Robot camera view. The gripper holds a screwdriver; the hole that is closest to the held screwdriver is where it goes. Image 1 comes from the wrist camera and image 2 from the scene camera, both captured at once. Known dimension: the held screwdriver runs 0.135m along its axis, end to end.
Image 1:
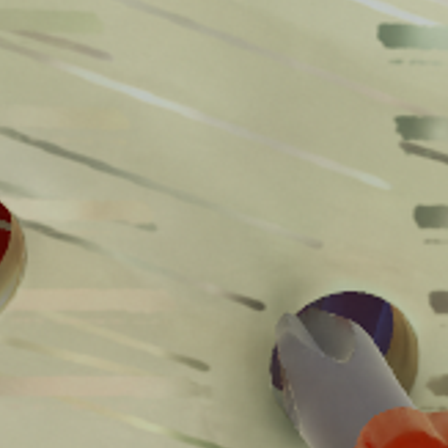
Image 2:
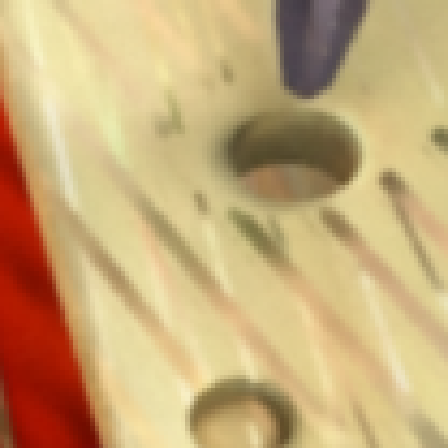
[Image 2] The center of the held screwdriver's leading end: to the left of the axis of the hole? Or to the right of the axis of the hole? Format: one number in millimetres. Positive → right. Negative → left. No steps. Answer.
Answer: 0
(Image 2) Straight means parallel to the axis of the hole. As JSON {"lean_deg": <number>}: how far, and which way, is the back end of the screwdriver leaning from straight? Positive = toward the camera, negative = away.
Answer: {"lean_deg": -4}
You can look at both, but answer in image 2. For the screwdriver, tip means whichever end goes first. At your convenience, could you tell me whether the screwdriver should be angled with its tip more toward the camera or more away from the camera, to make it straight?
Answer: Away
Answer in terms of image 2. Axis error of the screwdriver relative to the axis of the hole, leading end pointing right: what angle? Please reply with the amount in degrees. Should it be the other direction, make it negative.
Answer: -1
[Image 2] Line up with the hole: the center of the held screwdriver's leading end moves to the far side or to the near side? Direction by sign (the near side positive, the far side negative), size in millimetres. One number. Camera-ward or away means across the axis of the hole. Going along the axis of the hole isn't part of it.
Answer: 7
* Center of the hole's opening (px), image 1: (344,364)
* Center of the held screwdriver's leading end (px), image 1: (300,330)
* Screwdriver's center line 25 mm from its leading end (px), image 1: (357,420)
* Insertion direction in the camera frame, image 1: [-0.26, -0.23, 0.94]
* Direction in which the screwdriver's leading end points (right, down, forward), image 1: [-0.22, -0.16, 0.96]
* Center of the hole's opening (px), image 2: (295,152)
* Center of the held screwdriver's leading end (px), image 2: (305,88)
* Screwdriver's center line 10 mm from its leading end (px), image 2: (318,14)
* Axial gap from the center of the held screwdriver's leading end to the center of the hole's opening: 3 mm
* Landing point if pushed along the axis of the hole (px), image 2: (302,107)
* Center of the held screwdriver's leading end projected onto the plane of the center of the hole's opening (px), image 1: (293,319)
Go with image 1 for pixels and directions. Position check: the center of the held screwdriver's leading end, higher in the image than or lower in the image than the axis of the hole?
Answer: Higher
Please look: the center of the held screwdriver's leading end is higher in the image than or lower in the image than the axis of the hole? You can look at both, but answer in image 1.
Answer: Higher
